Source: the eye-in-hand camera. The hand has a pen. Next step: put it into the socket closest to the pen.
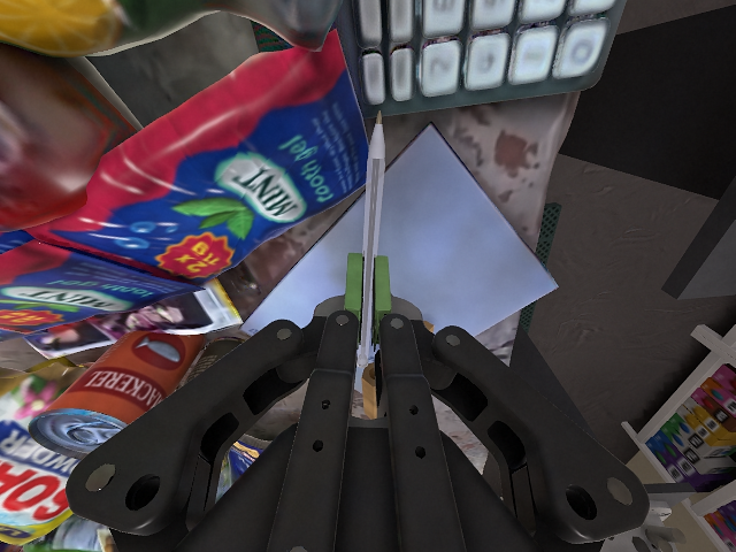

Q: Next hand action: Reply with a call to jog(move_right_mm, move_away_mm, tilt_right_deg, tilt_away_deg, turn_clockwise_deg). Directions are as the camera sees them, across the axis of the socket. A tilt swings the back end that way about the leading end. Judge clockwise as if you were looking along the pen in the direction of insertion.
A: jog(8.9, -4.7, -5, 0, 0)

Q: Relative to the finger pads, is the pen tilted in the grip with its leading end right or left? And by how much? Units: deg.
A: 0°
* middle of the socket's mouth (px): (376, 373)
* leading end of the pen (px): (362, 363)
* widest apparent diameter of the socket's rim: 14 px
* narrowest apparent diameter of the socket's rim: 13 px
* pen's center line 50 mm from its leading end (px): (366, 305)
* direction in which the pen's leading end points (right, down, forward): [-0.06, 0.83, 0.56]
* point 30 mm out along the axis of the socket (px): (375, 341)
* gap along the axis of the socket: 4 mm
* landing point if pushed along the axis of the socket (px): (362, 367)
